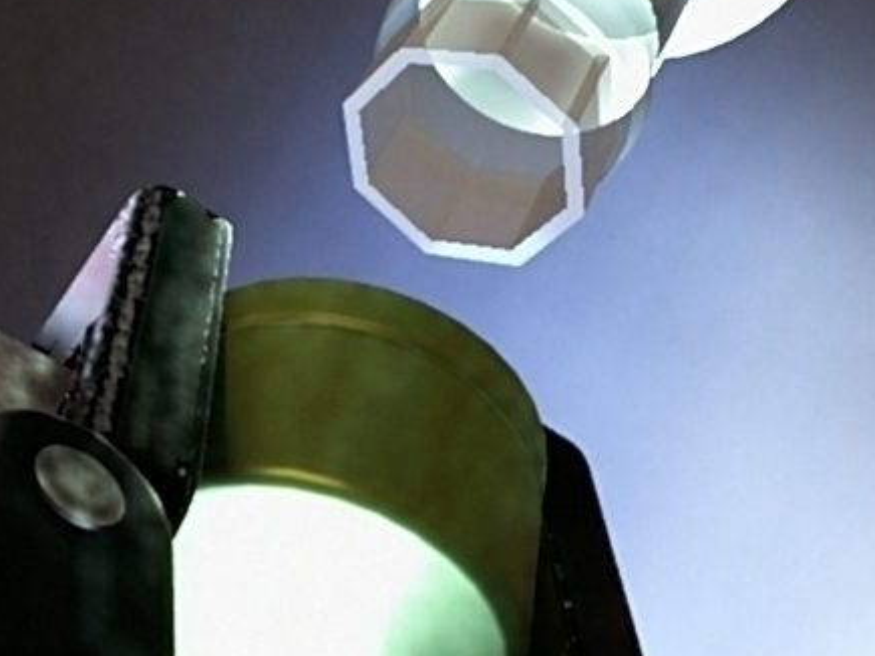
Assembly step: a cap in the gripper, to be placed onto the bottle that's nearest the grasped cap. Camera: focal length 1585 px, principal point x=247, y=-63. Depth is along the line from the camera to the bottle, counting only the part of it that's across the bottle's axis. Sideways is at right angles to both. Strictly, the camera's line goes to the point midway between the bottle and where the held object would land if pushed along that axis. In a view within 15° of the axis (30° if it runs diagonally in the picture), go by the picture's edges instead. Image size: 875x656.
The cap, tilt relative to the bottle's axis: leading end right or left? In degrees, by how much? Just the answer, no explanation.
Left, 12.0°
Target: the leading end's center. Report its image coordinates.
x=342, y=428
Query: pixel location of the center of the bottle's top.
x=460, y=158
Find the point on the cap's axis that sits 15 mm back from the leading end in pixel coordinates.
x=300, y=617
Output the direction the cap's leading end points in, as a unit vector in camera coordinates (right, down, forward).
[0.22, -0.50, 0.84]
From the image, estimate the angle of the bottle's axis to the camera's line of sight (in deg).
37.2°
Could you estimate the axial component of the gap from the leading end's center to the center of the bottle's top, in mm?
33.4 mm
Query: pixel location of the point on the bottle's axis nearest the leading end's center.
x=313, y=414
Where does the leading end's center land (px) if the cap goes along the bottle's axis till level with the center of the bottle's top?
x=484, y=168
